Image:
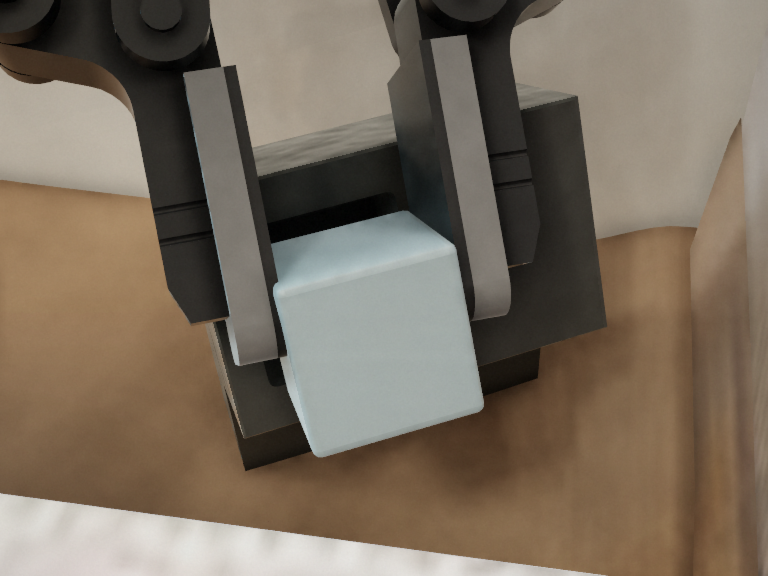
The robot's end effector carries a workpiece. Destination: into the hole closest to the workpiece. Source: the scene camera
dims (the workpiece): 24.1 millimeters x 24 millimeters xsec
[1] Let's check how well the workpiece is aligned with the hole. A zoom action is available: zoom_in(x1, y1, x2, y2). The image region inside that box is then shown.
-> zoom_in(160, 100, 570, 510)
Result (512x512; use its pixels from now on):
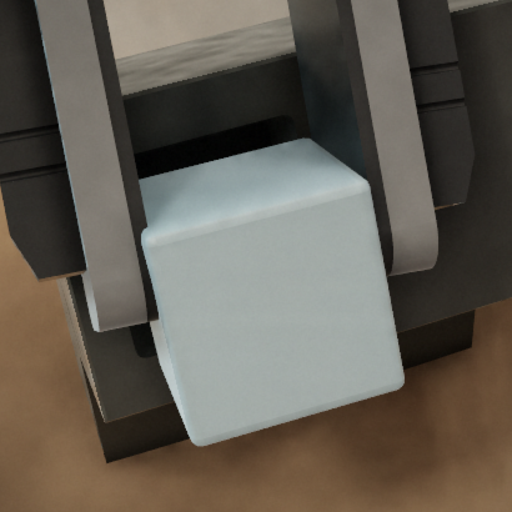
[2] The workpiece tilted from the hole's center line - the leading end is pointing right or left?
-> right
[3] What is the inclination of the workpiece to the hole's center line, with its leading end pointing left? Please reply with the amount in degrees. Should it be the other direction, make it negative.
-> -3
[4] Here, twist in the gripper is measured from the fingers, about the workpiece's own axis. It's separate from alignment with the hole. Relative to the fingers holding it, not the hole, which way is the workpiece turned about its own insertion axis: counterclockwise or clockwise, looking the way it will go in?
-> Counterclockwise
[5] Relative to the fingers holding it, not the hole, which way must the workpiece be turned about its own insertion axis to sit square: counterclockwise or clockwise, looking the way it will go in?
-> Clockwise
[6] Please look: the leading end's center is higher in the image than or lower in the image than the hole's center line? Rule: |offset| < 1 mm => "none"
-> none
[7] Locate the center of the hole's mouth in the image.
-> (214, 237)
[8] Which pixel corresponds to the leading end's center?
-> (234, 252)
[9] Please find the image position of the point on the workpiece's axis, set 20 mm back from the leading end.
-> (272, 304)
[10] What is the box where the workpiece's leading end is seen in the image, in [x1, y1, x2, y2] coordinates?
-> [114, 133, 346, 369]
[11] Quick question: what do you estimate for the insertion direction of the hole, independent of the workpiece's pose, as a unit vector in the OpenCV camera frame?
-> [-0.28, -0.27, 0.92]
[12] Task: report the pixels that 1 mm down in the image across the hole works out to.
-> 7.6
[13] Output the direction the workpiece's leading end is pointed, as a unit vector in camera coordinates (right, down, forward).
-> [-0.23, -0.26, 0.94]
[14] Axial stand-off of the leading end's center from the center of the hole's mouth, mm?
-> 8.0 mm
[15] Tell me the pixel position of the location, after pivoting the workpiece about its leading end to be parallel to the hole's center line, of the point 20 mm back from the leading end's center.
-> (281, 306)
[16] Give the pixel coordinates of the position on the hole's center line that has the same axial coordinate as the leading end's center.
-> (229, 255)
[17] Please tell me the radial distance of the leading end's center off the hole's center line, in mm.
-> 0.7 mm
